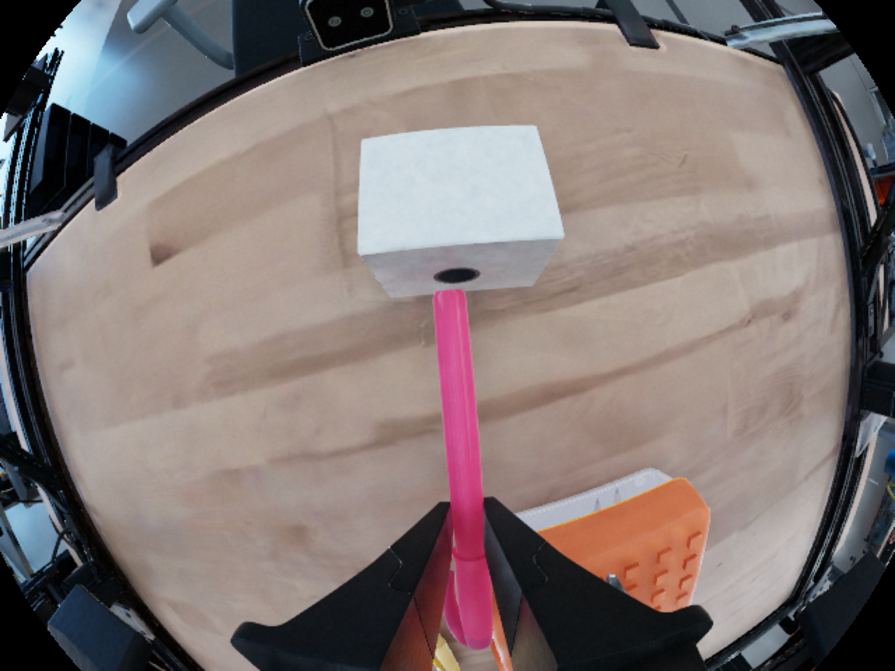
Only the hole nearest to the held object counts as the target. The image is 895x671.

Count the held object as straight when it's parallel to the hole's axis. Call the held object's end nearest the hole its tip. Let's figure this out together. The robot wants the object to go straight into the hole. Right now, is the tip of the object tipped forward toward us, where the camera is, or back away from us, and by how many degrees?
Forward toward us, 11 degrees.
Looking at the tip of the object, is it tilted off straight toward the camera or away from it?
Toward
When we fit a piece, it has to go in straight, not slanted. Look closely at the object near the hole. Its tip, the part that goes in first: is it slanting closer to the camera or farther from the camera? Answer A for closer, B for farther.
A
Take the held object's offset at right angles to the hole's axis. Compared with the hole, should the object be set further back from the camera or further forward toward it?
Further back
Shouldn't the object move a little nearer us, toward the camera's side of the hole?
No
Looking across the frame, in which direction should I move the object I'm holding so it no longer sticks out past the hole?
To the right.
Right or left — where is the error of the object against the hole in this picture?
Left
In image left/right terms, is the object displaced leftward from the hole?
Yes
